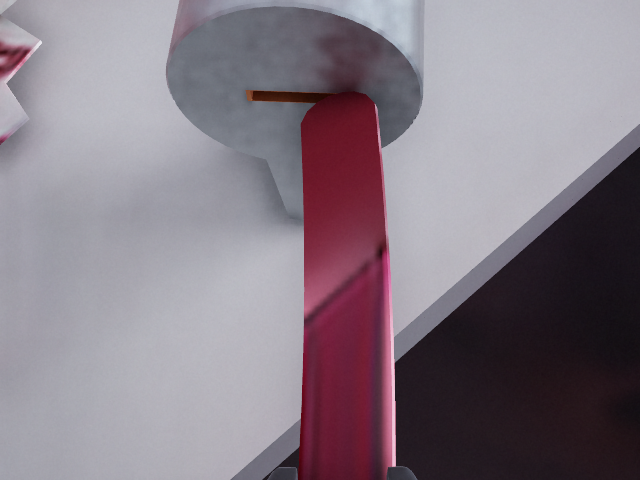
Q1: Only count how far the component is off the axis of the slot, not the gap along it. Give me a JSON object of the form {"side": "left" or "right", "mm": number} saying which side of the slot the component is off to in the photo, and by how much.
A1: {"side": "right", "mm": 8.9}
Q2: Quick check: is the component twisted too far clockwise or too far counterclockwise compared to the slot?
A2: counterclockwise
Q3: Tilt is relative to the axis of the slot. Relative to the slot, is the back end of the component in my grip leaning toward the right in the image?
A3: Yes
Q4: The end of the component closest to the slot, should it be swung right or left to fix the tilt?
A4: It should be swung right.
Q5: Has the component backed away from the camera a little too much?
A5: No
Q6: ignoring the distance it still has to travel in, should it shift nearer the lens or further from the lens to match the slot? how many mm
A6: further from the lens, 2.4 mm
